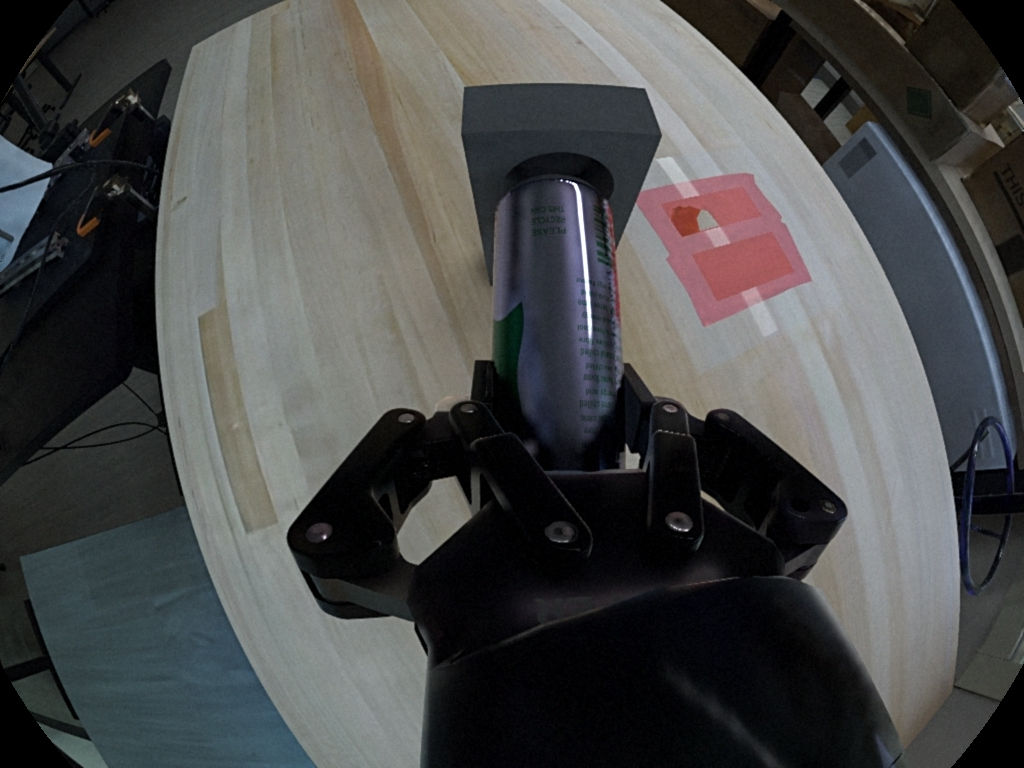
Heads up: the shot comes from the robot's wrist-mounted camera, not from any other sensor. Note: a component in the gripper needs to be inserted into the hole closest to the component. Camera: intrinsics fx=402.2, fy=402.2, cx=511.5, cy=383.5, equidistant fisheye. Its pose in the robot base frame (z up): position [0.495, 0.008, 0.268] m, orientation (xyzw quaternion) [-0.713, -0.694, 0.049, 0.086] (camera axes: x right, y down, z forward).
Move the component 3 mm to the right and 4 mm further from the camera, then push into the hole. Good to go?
Not yet. Swing the component's tail end 3° to the right, pivoting on its leading end. Then make that move, and push it straight in.
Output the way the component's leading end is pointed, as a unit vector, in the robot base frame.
[-1.00, 0.04, 0.02]
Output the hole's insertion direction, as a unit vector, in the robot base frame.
[-1.00, 0.00, 0.00]
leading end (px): (552, 203)
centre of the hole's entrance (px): (558, 190)
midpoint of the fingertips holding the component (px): (552, 378)
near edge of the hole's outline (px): (554, 152)
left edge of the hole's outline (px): (501, 195)
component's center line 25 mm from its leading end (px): (554, 249)
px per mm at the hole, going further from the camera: 1.2
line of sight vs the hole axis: 52°
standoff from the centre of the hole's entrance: 11 mm
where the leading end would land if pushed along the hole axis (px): (551, 185)
